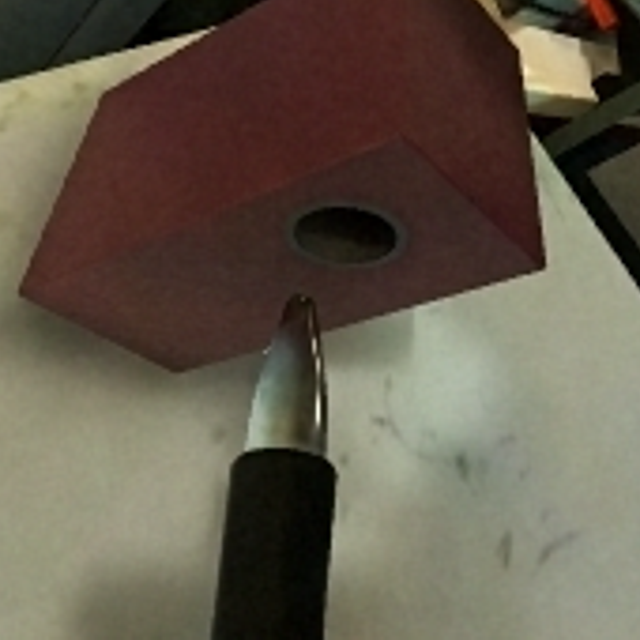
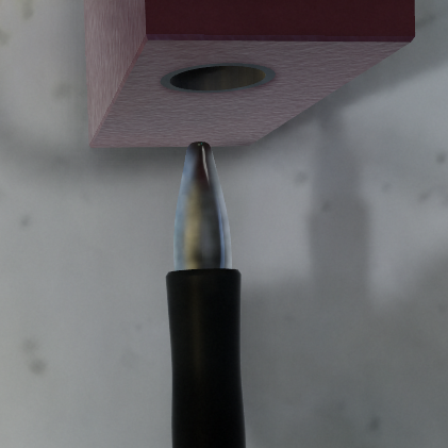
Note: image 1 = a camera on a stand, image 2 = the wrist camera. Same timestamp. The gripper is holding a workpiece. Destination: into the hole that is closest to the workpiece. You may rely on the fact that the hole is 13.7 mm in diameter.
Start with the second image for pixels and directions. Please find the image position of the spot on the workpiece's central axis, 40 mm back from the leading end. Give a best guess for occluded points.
(209, 410)

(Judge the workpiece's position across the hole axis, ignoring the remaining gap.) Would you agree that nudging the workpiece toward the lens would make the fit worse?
No

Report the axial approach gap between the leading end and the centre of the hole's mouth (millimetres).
8 mm

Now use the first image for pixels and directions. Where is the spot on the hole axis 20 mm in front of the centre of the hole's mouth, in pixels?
(330, 394)

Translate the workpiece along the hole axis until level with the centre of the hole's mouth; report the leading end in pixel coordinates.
(309, 239)

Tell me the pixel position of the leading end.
(301, 298)

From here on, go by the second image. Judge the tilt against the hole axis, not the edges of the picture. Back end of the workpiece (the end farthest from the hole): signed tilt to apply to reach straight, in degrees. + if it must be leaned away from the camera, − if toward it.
3°

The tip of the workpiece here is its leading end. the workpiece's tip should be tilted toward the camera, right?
yes

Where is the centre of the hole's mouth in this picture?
(217, 78)

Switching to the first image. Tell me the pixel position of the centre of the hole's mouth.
(345, 236)

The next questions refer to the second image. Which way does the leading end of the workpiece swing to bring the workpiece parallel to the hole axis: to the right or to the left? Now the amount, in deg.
Right, 1°

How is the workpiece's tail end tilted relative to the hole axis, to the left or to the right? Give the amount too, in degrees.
Right, 1°

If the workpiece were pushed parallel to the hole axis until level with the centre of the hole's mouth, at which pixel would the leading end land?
(197, 86)

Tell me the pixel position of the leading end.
(198, 143)

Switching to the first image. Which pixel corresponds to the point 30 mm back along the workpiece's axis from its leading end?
(272, 593)

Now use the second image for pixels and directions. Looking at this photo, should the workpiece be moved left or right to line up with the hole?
It should be moved right.

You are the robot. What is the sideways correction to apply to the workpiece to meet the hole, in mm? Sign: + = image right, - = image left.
+3 mm

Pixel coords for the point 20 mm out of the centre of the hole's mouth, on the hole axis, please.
(221, 218)
